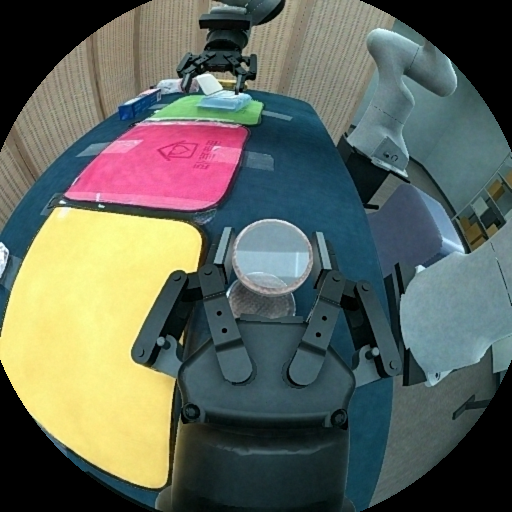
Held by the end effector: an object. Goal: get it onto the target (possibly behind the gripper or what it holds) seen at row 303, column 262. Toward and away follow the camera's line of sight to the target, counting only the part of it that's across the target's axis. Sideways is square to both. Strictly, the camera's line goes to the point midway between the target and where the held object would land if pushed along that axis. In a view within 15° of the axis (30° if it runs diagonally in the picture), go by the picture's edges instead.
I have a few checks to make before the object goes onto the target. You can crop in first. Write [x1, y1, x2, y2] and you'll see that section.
[150, 160, 350, 360]
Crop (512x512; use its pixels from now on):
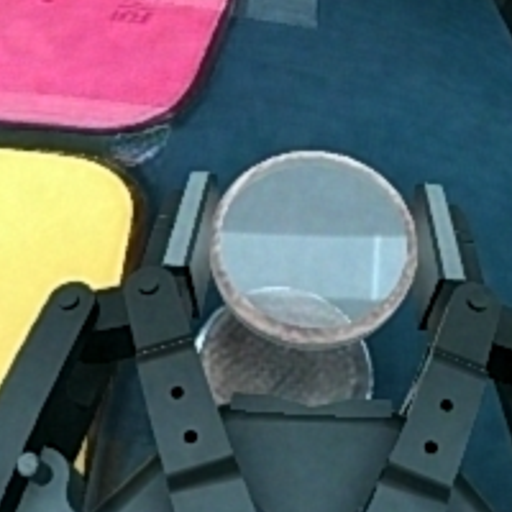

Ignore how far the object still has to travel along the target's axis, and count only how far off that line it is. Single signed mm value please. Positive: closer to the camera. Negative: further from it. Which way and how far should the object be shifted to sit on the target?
29

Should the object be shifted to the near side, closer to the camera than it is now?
Yes

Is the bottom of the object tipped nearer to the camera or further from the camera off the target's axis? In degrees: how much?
10 deg further
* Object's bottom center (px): [312, 251]
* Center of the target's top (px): [286, 368]
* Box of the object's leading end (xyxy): [211, 166, 410, 350]
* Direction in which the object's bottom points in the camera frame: [0.02, 0.41, 0.91]
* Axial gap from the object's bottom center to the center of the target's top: 18 mm
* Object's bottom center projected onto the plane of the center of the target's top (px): [299, 278]
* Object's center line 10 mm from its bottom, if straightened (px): [320, 233]
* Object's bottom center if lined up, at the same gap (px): [299, 349]
